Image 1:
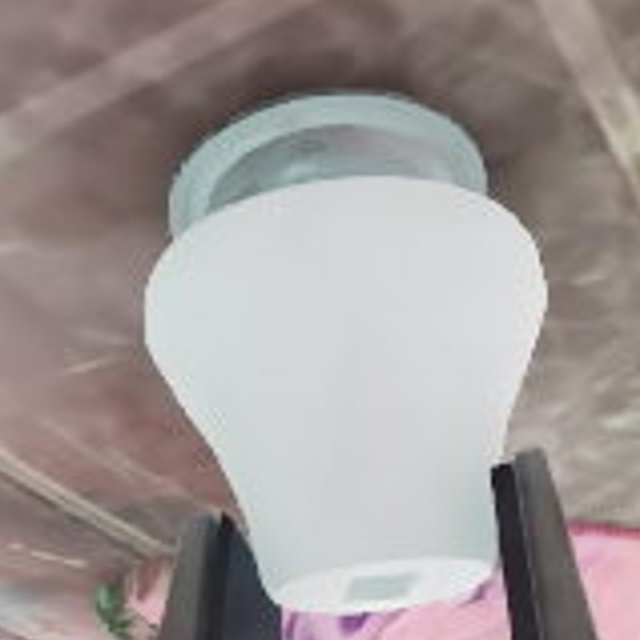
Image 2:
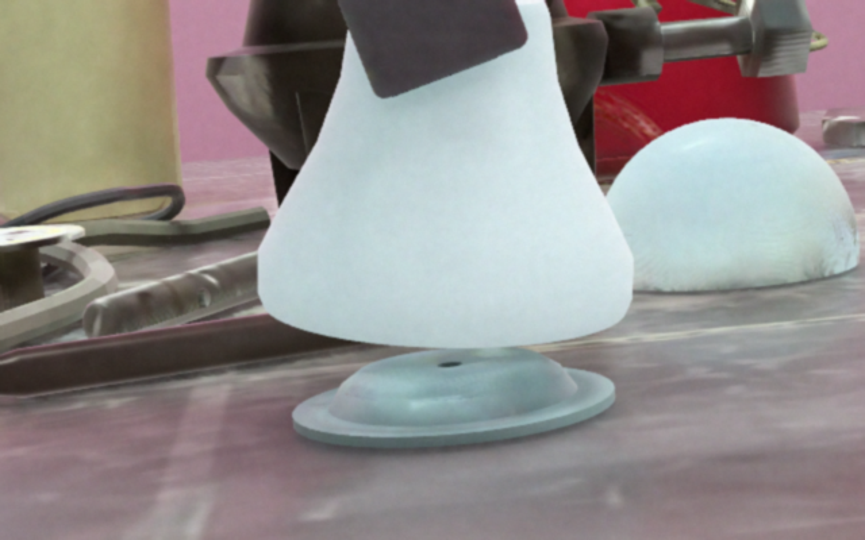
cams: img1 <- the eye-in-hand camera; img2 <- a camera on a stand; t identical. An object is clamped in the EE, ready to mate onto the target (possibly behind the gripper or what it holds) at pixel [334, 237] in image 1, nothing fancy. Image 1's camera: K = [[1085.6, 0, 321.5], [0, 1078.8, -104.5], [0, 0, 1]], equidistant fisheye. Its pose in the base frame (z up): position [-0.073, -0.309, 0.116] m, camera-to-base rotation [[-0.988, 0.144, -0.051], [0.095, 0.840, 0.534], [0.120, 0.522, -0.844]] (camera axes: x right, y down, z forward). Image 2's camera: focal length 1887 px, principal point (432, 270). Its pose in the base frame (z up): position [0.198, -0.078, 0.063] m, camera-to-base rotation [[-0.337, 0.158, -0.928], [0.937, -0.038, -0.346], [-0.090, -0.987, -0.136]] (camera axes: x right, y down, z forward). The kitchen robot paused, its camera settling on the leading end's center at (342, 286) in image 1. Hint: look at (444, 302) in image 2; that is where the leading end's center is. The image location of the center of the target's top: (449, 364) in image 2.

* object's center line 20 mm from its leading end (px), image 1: (358, 406)
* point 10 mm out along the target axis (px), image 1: (342, 287)
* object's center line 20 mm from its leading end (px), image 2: (447, 175)
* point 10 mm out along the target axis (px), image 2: (444, 301)
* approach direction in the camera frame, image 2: [0.09, 0.99, 0.14]
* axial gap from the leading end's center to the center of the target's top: 9.9 mm
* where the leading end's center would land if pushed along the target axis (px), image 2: (450, 364)
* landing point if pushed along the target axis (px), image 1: (334, 237)
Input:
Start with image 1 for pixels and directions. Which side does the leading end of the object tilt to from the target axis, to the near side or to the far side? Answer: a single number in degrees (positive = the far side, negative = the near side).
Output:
-7.3
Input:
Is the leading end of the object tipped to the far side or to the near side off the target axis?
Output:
near side
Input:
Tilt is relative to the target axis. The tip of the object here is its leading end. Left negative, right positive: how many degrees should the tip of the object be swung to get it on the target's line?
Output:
-2.1°
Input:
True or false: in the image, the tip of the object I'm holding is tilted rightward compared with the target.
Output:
True
